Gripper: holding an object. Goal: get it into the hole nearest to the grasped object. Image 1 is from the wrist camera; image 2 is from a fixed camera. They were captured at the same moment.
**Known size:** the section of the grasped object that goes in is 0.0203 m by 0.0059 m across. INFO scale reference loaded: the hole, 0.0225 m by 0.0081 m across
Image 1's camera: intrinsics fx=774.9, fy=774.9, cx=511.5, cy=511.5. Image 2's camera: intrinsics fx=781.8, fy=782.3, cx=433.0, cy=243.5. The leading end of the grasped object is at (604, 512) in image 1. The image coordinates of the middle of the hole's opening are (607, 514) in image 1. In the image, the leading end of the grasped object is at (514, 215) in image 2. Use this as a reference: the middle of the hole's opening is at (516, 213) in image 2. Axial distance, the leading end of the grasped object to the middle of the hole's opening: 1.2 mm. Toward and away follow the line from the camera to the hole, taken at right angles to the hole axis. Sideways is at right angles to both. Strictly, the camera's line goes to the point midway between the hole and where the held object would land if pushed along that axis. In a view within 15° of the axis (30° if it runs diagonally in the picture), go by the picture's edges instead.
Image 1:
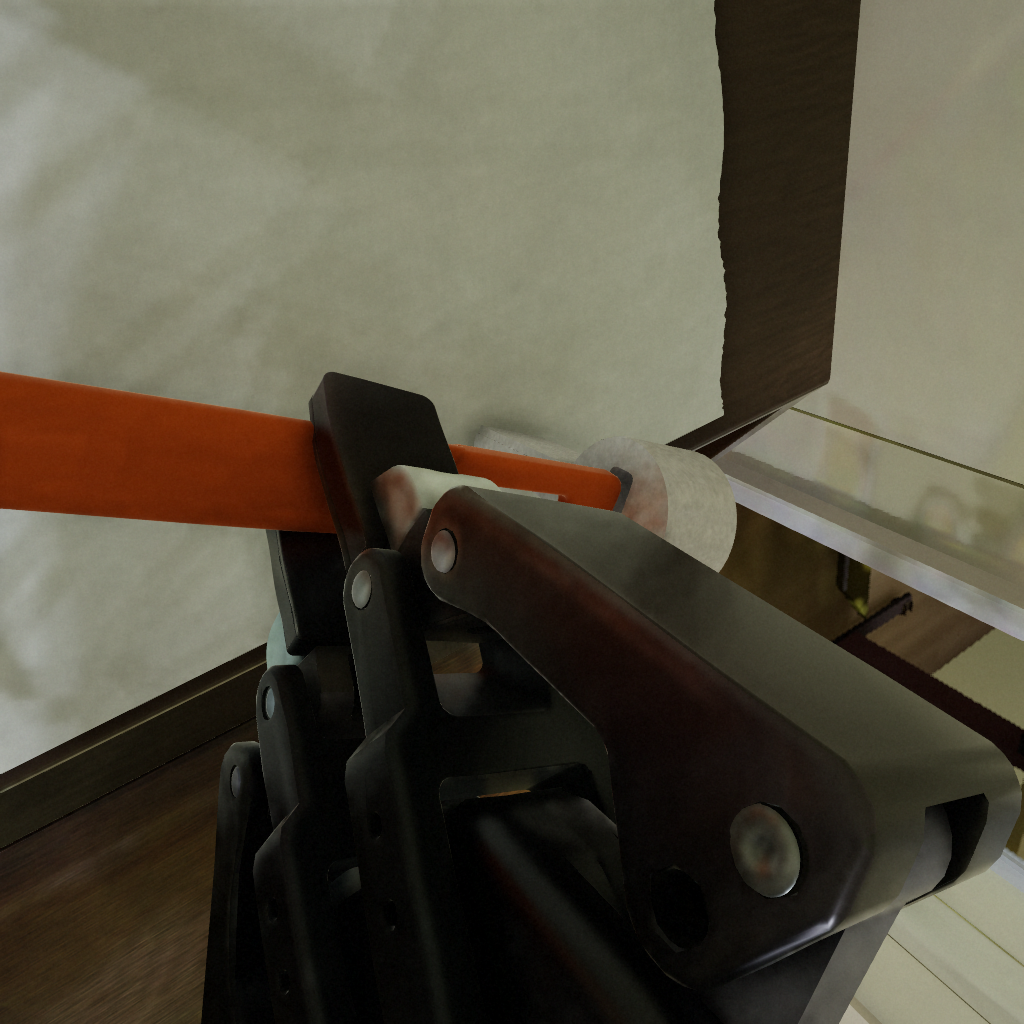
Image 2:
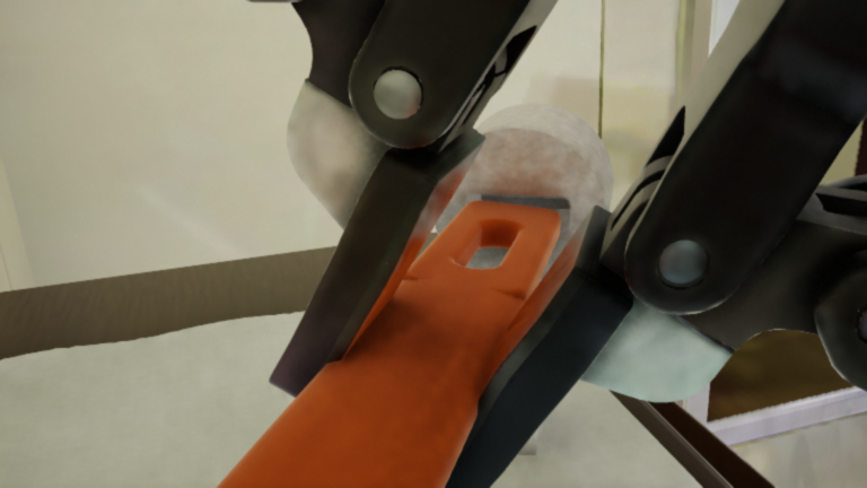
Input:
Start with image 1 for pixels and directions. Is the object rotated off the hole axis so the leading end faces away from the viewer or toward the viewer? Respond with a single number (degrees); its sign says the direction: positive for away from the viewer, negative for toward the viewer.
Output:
3
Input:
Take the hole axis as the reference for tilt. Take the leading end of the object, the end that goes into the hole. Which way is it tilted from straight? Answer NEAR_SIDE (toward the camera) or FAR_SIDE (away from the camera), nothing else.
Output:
FAR_SIDE
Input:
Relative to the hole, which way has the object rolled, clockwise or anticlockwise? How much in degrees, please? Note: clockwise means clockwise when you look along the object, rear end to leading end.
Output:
5° clockwise
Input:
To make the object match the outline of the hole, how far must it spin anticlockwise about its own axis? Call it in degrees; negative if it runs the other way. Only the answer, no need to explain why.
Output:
5
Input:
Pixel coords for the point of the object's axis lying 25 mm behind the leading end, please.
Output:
(525, 504)
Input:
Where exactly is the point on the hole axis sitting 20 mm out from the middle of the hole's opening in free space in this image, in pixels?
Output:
(543, 506)
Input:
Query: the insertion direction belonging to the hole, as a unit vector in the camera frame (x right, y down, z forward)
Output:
[0.78, 0.09, 0.62]
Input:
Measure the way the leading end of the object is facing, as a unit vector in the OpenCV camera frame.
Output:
[0.75, 0.07, 0.65]
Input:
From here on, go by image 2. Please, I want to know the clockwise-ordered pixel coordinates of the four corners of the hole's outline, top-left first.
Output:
(464, 193), (570, 196), (569, 233), (466, 228)
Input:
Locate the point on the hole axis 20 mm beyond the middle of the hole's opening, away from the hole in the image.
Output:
(499, 246)
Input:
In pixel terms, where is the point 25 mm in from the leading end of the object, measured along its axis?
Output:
(491, 253)
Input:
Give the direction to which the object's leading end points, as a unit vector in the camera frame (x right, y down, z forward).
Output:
[0.27, -0.31, 0.91]
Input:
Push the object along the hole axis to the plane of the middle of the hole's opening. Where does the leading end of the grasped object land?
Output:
(515, 214)
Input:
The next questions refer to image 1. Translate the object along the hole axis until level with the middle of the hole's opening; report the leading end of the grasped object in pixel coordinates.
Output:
(607, 513)
